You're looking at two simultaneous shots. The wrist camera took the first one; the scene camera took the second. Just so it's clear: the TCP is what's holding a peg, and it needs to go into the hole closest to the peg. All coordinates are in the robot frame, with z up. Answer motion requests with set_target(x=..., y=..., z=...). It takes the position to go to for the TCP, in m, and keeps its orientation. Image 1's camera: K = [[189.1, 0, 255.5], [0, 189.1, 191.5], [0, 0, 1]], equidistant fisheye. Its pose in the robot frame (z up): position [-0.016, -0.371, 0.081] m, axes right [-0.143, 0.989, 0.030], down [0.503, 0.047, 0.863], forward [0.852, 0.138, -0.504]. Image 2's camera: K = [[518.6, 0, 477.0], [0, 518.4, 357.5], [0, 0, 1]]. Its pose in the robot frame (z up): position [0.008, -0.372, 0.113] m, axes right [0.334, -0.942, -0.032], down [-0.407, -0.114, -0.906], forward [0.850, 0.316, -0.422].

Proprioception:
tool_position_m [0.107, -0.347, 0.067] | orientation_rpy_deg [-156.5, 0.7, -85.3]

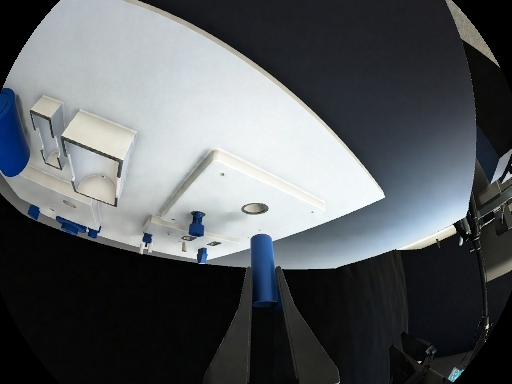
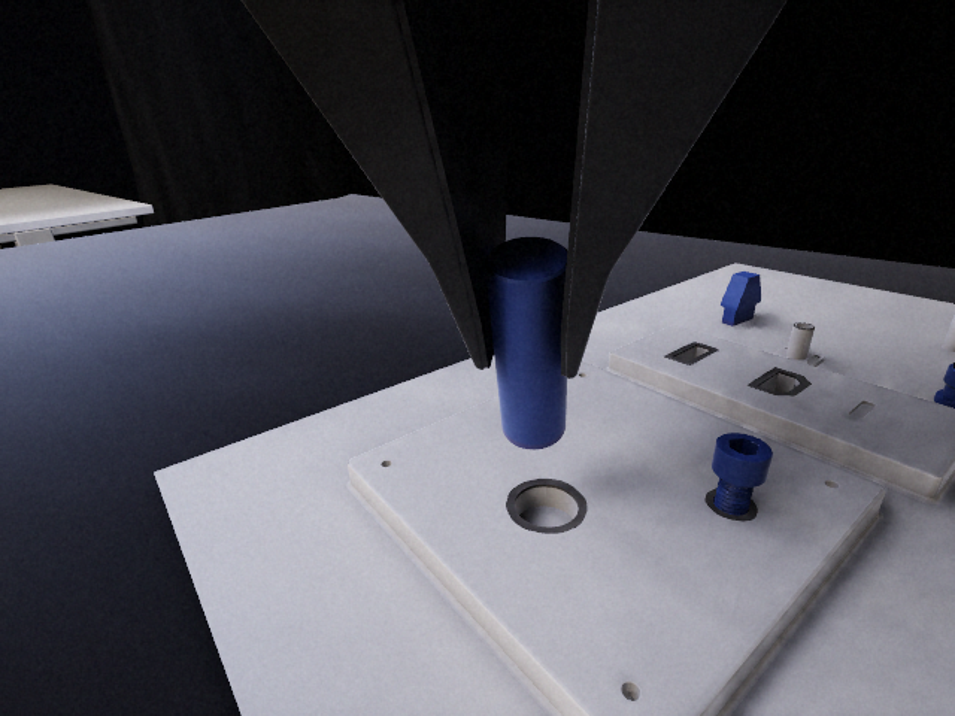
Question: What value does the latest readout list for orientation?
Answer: [-156.5, 0.7, -85.3]

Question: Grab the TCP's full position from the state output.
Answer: [0.107, -0.347, 0.067]

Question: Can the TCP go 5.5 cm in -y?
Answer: set_target(x=0.107, y=-0.402, z=0.067)
